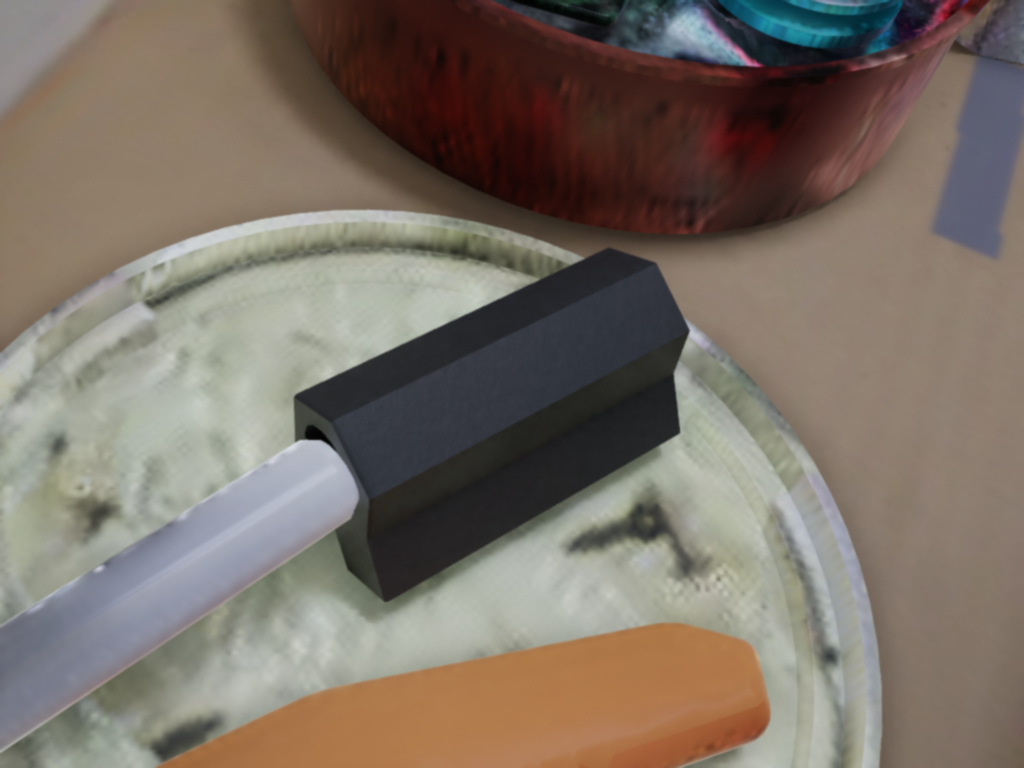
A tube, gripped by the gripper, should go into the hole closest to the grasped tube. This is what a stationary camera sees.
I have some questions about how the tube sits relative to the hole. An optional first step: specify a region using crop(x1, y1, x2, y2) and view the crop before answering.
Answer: crop(0, 228, 540, 768)
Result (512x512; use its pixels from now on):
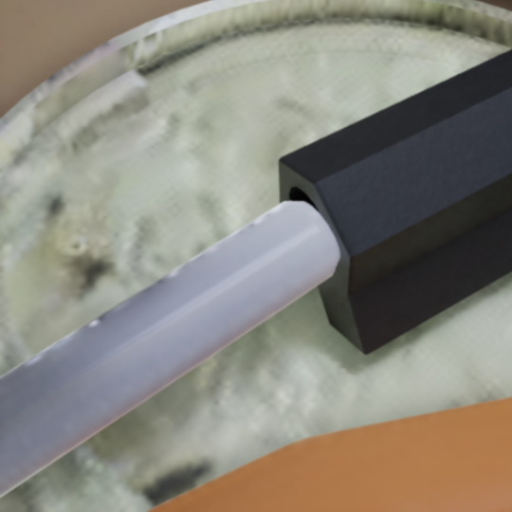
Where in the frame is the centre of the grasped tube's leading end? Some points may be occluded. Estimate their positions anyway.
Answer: (319,231)
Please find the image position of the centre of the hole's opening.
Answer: (313,229)
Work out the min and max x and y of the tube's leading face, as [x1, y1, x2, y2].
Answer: [294, 195, 344, 266]
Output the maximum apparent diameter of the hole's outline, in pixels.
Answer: 93
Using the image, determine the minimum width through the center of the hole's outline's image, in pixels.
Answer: 27
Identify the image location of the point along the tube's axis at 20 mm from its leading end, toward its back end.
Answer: (202,306)
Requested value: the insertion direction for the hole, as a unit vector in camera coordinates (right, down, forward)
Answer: [0.80, -0.41, 0.44]
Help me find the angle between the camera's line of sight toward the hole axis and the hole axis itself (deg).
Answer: 73
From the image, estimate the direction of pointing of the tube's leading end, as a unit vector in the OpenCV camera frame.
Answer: [0.75, -0.49, 0.45]
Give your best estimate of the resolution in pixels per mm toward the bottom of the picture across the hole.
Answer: 6.5
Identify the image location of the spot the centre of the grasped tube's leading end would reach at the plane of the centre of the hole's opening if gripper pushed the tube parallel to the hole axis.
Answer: (327,227)
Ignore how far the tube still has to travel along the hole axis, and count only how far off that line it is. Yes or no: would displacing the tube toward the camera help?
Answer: No
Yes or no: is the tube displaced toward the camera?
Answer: Yes
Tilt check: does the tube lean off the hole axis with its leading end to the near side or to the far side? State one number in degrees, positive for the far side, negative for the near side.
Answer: 1
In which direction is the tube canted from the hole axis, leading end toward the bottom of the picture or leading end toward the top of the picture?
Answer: up
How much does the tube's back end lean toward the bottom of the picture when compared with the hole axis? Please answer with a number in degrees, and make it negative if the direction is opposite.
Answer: 6
